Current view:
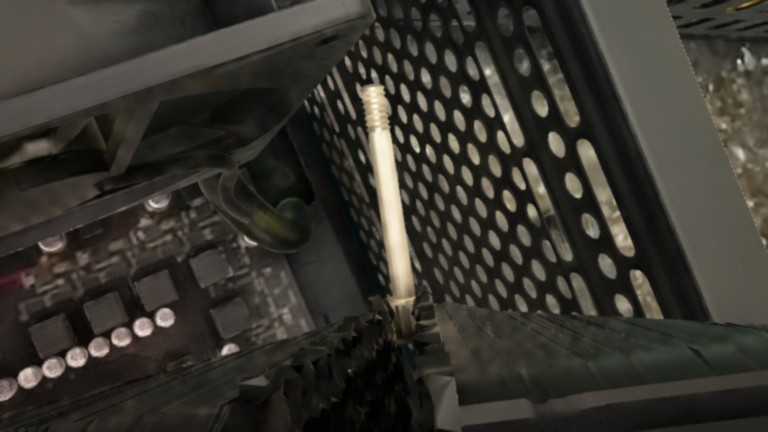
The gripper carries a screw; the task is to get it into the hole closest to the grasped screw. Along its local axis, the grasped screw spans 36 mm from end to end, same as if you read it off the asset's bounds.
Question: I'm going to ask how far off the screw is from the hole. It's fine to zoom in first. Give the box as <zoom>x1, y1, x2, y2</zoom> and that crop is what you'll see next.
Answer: <zoom>220, 0, 550, 330</zoom>
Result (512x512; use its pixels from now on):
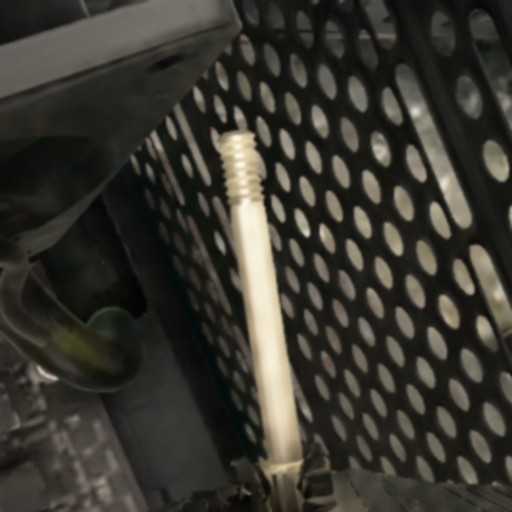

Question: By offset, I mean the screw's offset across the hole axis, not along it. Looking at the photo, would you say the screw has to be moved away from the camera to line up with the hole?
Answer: Yes

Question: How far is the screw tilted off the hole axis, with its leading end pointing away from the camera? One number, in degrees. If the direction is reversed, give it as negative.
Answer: 1.1
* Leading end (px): [235, 132]
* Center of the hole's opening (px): [166, 62]
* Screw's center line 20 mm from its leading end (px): [269, 352]
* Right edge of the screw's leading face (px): [254, 129]
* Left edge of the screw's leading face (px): [216, 135]
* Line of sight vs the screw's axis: 82.4°

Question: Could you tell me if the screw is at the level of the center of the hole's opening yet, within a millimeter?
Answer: No
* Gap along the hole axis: 8.4 mm
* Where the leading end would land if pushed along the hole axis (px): [198, 45]
